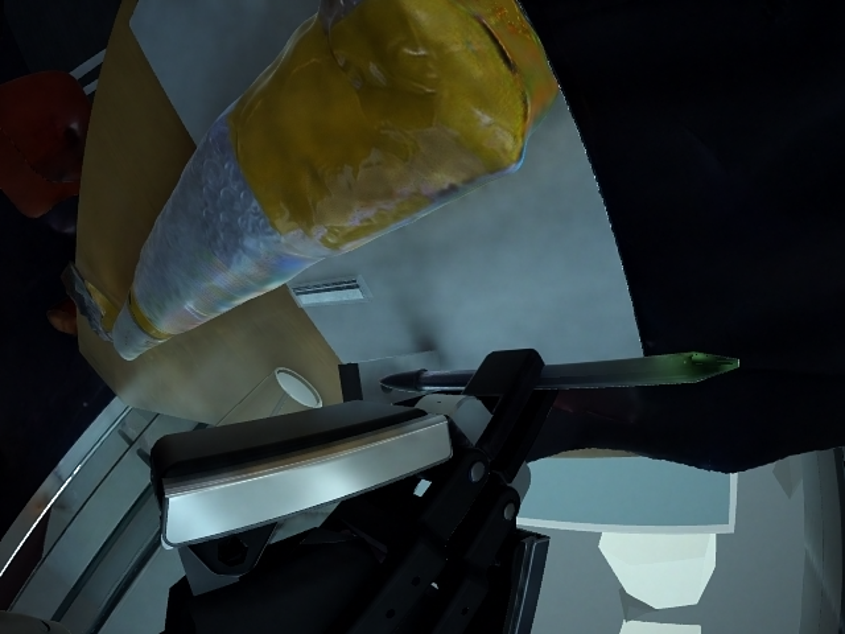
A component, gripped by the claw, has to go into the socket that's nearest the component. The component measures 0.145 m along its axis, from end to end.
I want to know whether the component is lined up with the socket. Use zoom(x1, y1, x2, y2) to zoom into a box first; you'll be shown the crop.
zoom(310, 320, 450, 460)
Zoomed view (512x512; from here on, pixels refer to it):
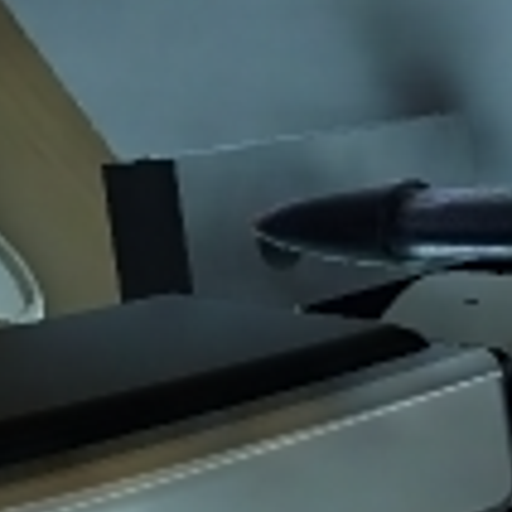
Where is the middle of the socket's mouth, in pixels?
(281, 239)
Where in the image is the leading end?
(257, 225)
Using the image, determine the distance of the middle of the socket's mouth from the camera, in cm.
19.7 cm
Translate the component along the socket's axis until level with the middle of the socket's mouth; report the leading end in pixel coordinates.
(236, 226)
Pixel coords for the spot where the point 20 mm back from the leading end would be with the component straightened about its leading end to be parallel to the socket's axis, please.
(372, 218)
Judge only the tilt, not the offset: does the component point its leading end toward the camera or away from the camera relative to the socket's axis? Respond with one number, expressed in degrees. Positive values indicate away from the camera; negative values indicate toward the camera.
+7
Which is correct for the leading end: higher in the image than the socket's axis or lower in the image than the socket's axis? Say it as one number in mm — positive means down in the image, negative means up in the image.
-2.0
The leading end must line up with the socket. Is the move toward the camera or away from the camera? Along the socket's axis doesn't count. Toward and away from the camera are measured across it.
Away
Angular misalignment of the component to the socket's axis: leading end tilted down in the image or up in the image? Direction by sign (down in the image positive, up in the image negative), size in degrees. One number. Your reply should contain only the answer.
-1
